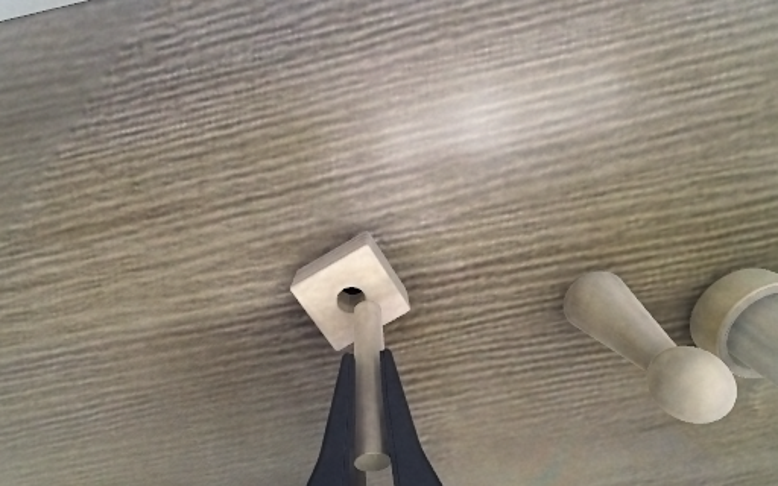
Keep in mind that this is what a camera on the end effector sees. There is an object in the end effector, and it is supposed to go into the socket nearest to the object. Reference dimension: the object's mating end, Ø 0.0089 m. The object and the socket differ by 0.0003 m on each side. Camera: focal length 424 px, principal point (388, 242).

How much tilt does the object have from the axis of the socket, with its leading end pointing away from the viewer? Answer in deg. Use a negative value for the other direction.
-18
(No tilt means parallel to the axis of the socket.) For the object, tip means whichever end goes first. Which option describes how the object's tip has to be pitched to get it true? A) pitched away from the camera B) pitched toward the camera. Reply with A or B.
A
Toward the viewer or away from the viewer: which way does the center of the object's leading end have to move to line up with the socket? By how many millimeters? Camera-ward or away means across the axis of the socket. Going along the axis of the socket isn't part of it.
toward, 0.1 mm
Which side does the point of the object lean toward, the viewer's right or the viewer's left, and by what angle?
The viewer's left, 2°
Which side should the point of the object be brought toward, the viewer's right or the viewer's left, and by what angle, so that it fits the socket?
The viewer's right, 2°
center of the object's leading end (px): (367, 309)
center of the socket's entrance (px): (351, 301)
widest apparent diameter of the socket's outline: 30 px
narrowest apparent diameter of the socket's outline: 26 px
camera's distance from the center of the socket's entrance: 14.3 cm
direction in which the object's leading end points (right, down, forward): [-0.07, -0.60, 0.79]
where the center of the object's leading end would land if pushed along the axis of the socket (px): (367, 301)
